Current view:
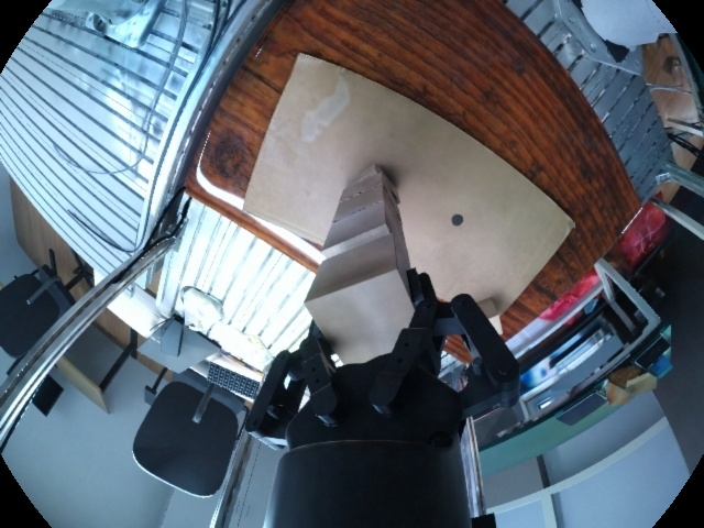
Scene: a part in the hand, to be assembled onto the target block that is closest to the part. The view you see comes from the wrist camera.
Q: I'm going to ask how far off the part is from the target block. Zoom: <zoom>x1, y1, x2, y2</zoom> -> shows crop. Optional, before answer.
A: <zoom>280, 190, 480, 390</zoom>
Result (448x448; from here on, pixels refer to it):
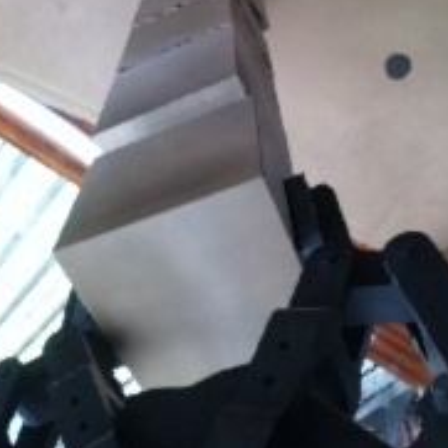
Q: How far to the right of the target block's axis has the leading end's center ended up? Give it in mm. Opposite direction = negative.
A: 3.7
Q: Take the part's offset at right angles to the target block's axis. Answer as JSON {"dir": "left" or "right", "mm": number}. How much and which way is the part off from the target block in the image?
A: {"dir": "right", "mm": 3.7}
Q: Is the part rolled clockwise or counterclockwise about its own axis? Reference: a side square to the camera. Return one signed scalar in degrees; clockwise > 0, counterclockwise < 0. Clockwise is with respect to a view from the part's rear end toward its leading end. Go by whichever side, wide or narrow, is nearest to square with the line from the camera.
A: -26
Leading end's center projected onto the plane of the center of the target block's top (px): (208, 172)
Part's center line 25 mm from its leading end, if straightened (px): (206, 244)
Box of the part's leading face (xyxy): [93, 92, 315, 289]
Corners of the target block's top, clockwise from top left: (89, 136), (238, 73), (300, 207), (164, 254)
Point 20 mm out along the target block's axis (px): (196, 203)
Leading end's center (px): (207, 200)
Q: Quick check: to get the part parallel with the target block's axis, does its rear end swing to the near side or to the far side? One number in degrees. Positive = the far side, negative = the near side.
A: 6
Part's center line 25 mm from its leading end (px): (205, 238)
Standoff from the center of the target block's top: 18.0 mm
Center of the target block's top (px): (198, 172)
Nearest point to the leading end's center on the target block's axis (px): (196, 200)
